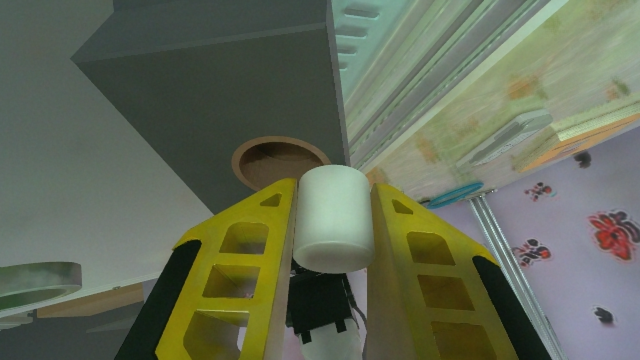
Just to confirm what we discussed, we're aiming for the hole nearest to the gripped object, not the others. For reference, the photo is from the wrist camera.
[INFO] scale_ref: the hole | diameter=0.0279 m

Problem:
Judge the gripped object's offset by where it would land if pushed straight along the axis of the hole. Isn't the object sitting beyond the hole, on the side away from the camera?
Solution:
Yes
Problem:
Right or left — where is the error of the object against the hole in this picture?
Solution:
Right
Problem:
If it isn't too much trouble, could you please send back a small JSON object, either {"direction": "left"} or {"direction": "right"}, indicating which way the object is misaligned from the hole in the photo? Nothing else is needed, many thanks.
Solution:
{"direction": "right"}
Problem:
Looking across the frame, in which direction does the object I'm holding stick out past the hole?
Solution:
To the right.
